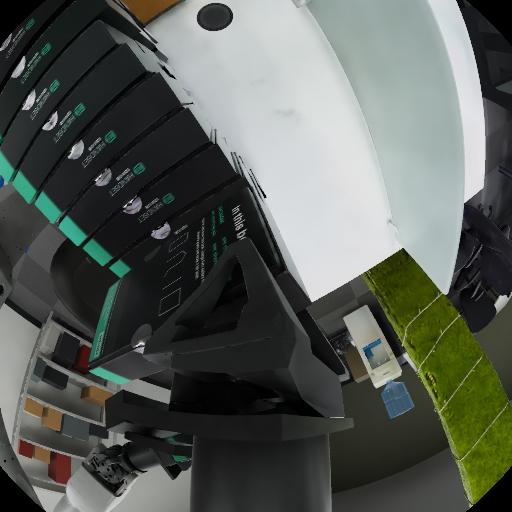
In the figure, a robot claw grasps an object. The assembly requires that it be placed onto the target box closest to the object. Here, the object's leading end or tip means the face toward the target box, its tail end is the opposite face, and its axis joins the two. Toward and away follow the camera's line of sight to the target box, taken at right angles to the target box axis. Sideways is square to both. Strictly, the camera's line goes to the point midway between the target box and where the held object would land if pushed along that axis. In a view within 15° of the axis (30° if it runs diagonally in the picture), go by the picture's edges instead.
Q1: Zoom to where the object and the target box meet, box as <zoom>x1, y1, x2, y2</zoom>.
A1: <zoom>20, 80, 280, 340</zoom>
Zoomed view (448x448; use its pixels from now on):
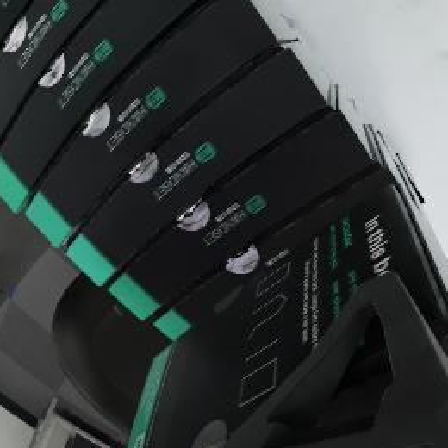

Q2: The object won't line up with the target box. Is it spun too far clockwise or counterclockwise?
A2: It's spun 3.1° too far counterclockwise.

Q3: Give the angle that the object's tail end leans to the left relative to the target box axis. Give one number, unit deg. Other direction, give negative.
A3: -0.6

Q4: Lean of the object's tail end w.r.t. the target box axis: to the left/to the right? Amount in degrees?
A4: 0.6° right

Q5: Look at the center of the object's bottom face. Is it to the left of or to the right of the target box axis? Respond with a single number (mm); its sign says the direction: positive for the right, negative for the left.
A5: 7.3

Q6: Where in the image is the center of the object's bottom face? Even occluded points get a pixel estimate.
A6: (270, 301)

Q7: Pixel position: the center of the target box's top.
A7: (263, 271)

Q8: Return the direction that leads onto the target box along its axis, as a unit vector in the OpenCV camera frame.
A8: [-0.17, -0.63, 0.76]

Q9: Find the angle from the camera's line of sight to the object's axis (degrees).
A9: 39.2

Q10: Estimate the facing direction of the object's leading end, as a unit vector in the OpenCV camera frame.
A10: [-0.18, -0.63, 0.76]

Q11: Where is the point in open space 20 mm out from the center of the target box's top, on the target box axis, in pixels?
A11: (259, 291)

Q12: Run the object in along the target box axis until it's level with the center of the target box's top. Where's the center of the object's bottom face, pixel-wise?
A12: (274, 276)

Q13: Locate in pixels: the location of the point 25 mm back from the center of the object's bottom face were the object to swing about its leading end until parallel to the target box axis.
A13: (266, 330)
